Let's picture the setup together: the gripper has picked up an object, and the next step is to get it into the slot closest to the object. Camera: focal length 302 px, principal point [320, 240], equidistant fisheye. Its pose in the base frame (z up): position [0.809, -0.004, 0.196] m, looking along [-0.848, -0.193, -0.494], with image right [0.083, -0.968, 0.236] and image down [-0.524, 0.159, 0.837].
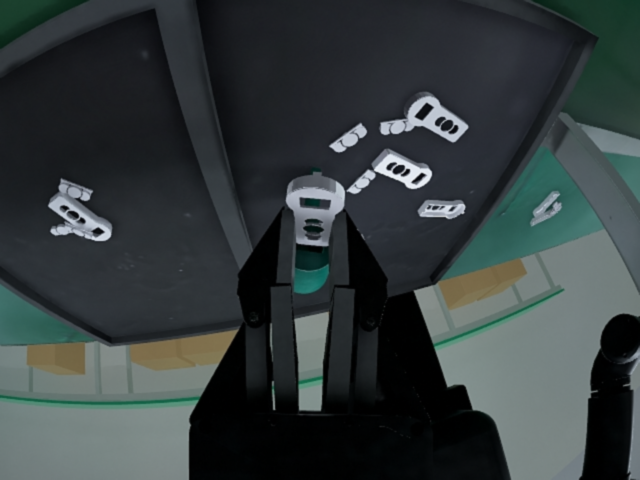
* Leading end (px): [313, 238]
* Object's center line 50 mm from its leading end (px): [315, 190]
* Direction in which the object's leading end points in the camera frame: [-0.04, 0.39, 0.92]
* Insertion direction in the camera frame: [-0.13, 0.53, 0.84]
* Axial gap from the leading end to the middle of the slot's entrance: 4 mm
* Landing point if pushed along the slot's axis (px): [312, 242]
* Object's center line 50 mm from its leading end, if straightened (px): [326, 176]
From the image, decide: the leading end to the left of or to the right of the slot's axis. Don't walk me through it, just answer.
Right
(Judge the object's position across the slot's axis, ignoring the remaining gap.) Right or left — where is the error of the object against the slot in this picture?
Right
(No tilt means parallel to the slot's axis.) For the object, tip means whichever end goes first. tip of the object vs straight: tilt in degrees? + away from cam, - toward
+10°
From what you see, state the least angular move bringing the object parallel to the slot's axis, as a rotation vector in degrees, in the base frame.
[0, 8, -7]
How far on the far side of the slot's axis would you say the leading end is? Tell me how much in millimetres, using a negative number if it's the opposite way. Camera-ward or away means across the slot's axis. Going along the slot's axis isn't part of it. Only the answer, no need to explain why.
2
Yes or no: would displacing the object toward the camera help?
Yes
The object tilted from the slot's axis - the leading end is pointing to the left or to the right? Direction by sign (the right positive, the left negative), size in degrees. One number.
4
